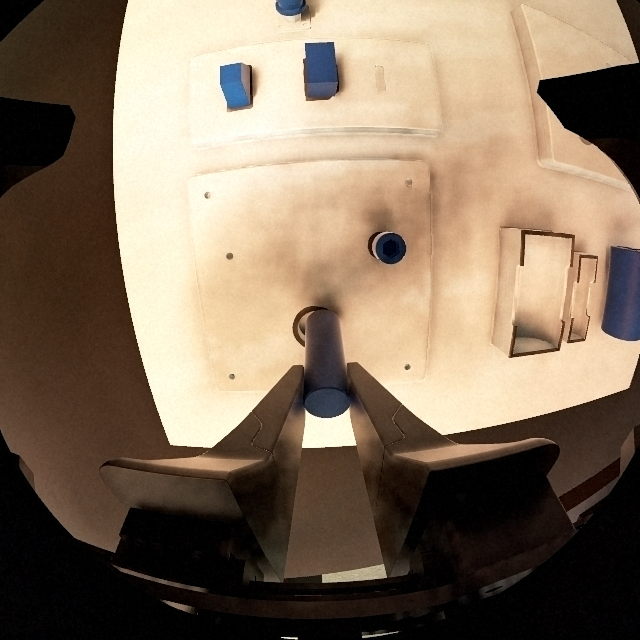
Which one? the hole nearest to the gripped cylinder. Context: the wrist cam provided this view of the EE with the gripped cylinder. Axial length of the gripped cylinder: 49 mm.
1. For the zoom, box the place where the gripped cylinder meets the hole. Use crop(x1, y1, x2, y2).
crop(230, 270, 390, 430)
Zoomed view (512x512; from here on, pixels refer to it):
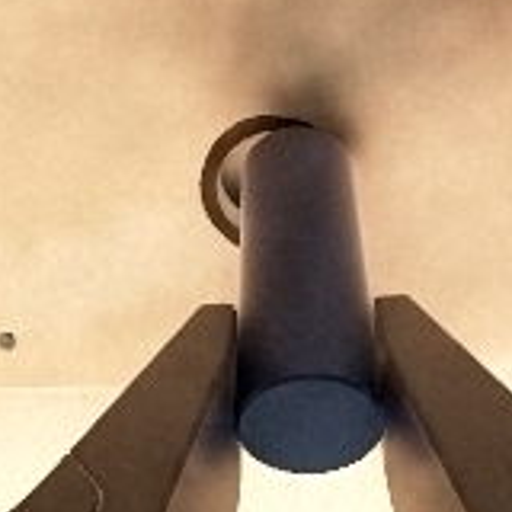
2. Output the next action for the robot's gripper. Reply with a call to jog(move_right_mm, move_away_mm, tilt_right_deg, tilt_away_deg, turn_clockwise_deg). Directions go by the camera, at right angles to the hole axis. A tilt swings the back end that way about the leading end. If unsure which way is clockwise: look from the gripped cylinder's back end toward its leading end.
jog(-3.5, 3.2, 0, -15, 0)
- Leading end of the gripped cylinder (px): [298, 172]
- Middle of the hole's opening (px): [274, 188]
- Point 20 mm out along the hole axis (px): [274, 240]
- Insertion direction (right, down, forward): [-0.01, -0.31, 0.95]
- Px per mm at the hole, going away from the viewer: 6.4
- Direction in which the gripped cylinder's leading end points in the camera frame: [-0.02, -0.54, 0.84]
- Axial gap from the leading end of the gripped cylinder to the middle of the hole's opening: 0.0025 m
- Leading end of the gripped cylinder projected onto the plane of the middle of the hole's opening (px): [297, 167]
